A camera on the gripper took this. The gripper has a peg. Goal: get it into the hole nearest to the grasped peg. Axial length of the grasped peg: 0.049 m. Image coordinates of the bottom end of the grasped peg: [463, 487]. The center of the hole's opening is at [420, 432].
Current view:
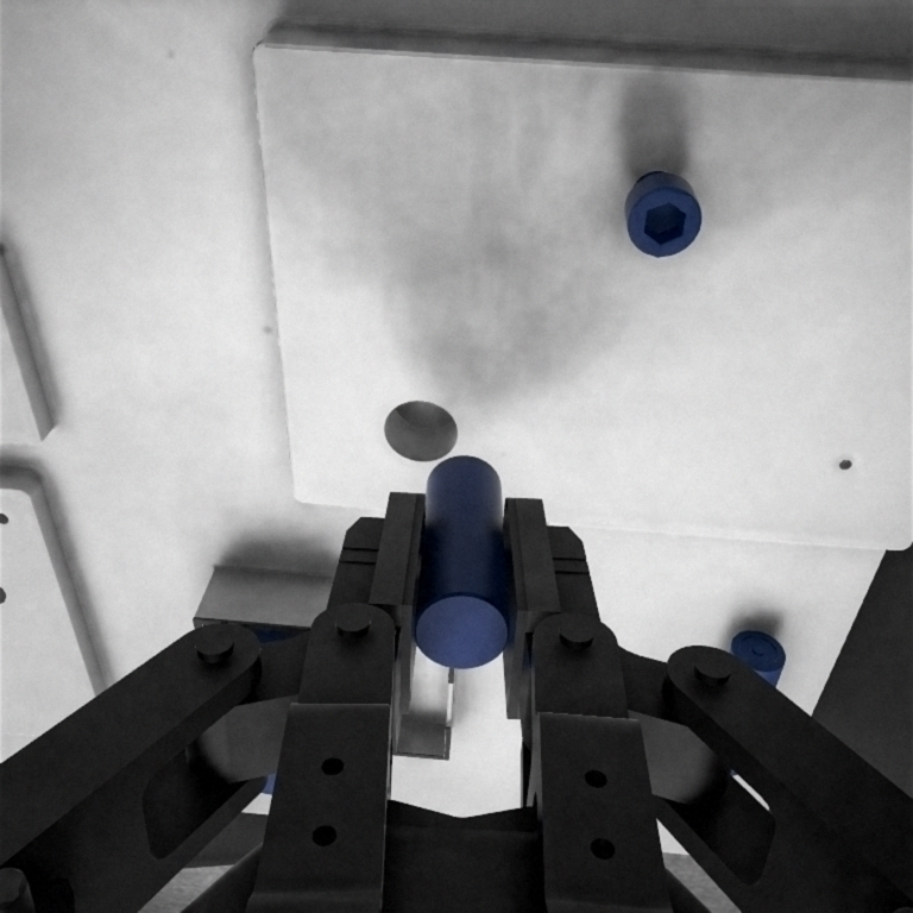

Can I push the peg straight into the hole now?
No. Tilt the peg's tail end 2.4° left and 9.5° away from the camera, pivoting on its leading end. Move the peg 11 mm left and 1 mm towards the camera. Then push it straight in.
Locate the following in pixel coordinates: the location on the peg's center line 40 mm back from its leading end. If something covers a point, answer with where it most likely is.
[462, 600]
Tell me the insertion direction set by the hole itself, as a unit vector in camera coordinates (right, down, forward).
[0.08, -0.59, 0.80]
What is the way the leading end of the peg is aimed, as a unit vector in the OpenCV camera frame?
[0.01, -0.46, 0.89]
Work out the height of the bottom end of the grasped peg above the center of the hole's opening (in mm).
16 mm
